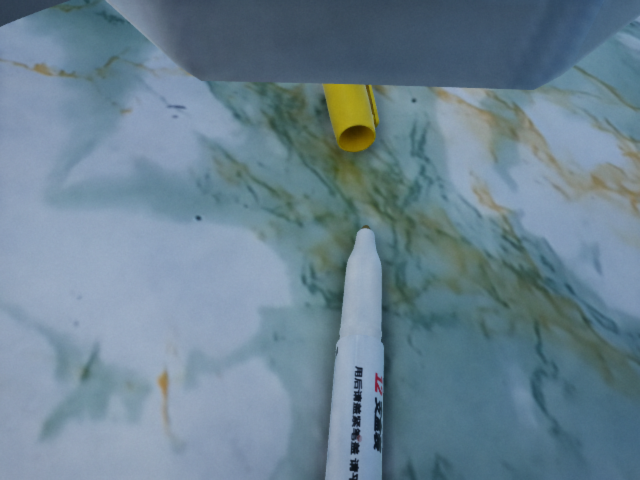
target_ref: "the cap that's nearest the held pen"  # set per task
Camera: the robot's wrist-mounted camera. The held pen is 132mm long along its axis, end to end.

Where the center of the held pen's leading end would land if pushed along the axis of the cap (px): (348, 145)

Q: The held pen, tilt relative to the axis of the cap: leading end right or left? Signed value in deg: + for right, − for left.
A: 12

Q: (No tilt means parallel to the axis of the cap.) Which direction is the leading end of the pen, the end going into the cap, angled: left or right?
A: right

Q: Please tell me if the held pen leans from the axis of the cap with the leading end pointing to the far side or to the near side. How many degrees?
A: 4° to the far side

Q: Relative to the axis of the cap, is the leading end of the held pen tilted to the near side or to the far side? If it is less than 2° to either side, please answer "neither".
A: Far side

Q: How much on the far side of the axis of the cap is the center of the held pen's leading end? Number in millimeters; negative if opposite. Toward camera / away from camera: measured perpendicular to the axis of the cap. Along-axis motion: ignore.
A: 1.8

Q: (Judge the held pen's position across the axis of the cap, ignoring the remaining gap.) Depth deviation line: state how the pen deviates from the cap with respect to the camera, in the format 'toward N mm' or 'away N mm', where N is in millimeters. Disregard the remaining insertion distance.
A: away 1.8 mm
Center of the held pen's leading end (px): (366, 225)
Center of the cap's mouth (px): (356, 138)
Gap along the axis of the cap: 27.4 mm
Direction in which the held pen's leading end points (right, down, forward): [0.09, -0.79, 0.61]
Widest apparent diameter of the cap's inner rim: 35 px
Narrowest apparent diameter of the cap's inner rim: 25 px
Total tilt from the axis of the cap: 13°
